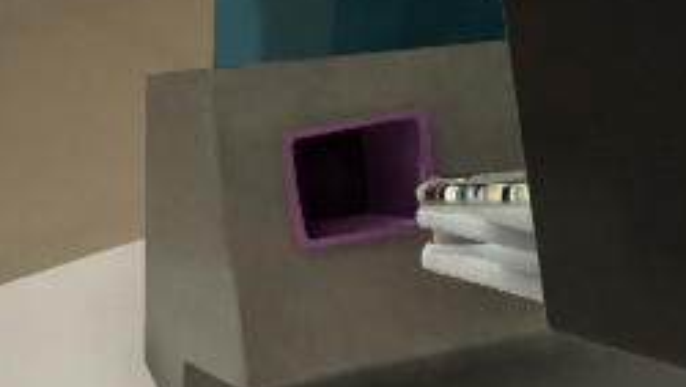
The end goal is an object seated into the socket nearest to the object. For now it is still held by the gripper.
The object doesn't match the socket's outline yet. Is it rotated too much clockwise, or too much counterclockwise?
It's rotated too much clockwise.
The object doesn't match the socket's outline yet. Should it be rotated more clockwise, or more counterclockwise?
It should be rotated more counterclockwise.
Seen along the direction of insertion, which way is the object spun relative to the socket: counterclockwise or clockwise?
It's spun clockwise.
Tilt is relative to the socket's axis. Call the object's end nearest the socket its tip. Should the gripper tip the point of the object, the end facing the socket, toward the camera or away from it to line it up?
Away from it
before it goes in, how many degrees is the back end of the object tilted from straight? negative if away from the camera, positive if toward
-6°
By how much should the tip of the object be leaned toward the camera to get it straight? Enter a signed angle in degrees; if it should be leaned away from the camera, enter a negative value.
-6°
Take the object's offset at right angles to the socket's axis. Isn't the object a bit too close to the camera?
No
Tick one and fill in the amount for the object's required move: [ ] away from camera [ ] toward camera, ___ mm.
Toward camera, 0.6 mm
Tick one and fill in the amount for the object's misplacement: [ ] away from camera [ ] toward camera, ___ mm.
Away from camera, 0.6 mm
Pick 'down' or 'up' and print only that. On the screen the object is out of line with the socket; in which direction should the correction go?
up
